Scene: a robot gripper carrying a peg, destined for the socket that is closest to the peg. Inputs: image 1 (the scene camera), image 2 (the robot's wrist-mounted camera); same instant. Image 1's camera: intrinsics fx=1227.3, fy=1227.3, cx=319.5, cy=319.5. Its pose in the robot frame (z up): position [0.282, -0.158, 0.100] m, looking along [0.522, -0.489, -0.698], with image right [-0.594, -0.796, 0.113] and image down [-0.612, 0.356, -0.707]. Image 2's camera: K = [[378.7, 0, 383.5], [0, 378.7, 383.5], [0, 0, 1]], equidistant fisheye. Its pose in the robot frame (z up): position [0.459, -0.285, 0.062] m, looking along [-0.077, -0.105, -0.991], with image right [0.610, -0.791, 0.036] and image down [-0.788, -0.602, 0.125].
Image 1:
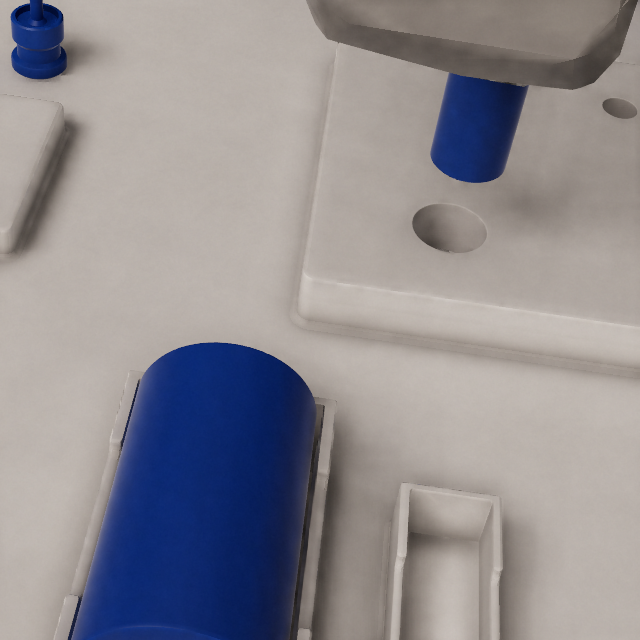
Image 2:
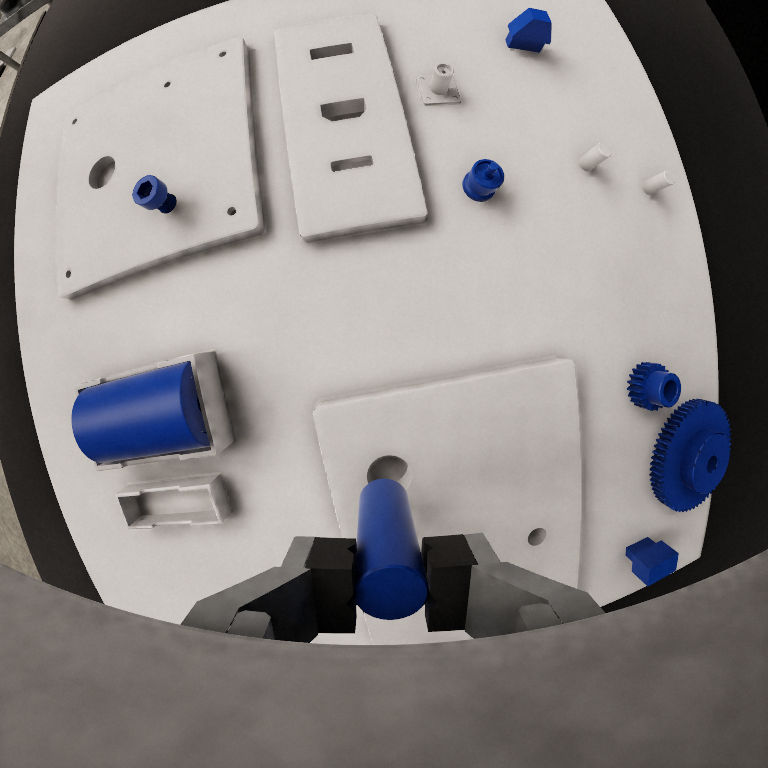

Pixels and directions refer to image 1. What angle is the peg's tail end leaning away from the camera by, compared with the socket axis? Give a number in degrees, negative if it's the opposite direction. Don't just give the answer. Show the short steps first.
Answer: If it were straight, the peg would be seen about 54° from end-on
It's seen about 54° from end-on
Its tail end leans 54 - 54 = 0°
So: 0

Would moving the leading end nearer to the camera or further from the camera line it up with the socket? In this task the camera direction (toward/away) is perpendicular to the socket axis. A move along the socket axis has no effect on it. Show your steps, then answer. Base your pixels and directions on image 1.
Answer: Image 1: leading end at [467, 160], socket at [449, 227]
Image 2: leading end at [383, 500], socket at [389, 476]
Let g be the gap along the axis, d the offset away from image 1's camera, and s the offset to the right in image 1
s ≈ 0.2 mm
In image 1 it looks 14.5 mm out along the axis: 0.78 g + 0.63 d = 14.5
In image 2 it looks -2.9 mm across the axis (right is positive): 1.0 d - 0.09 s = -2.9
Solving: g = 20.9 mm, d = -2.9 mm
So: further

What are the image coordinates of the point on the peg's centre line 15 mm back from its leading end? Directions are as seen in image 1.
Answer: [482, 101]

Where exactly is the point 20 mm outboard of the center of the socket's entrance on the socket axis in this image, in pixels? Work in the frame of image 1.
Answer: [467, 155]

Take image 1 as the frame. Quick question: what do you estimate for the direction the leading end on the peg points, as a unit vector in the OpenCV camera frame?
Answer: [-0.12, 0.70, 0.70]

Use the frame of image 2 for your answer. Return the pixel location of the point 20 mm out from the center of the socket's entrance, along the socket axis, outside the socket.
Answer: [392, 498]

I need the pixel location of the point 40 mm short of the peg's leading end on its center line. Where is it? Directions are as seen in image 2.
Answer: [389, 571]

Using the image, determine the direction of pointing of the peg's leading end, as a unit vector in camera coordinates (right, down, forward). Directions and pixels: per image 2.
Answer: [-0.04, -0.13, 0.99]

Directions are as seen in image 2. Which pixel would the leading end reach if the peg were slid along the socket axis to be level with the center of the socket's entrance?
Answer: [381, 477]

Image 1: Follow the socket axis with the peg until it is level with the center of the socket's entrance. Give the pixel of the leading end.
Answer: [448, 235]
